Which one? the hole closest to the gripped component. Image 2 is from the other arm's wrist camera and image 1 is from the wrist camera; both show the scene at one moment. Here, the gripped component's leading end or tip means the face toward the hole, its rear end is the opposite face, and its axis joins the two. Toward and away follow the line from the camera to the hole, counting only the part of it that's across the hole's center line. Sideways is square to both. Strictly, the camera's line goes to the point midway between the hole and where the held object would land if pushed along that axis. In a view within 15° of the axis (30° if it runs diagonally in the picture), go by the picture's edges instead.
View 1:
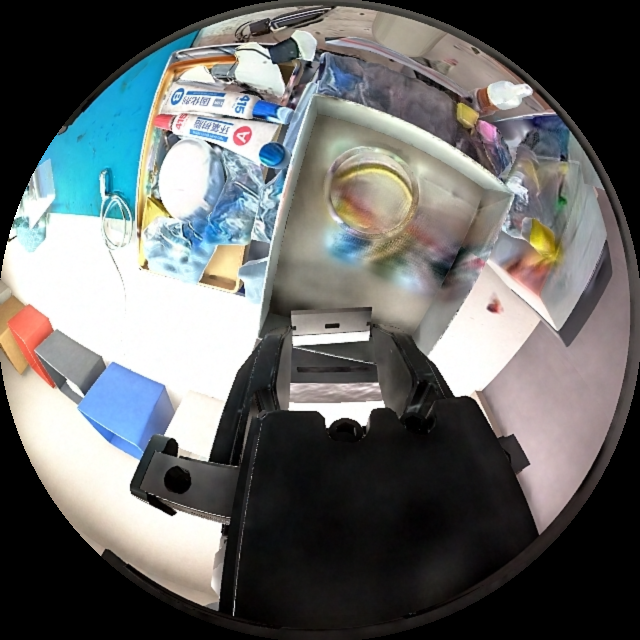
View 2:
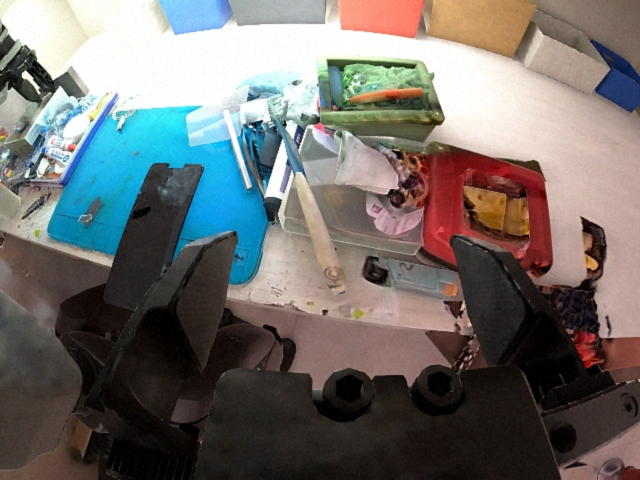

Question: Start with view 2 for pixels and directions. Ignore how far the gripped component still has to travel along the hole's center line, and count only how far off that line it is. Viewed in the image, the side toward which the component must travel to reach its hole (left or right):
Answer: Left

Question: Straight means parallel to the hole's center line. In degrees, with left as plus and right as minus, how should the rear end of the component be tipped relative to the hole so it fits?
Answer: +5°

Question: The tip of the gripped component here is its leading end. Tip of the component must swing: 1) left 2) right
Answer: 2

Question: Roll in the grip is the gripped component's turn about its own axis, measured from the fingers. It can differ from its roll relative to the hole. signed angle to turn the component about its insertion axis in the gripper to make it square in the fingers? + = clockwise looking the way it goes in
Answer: +6°

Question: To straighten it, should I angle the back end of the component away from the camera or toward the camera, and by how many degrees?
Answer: Toward the camera, 3 degrees

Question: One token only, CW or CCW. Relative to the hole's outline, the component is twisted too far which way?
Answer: CCW

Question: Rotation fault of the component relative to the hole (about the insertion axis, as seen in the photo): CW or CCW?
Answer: CCW

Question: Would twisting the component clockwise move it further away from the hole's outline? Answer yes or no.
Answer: No
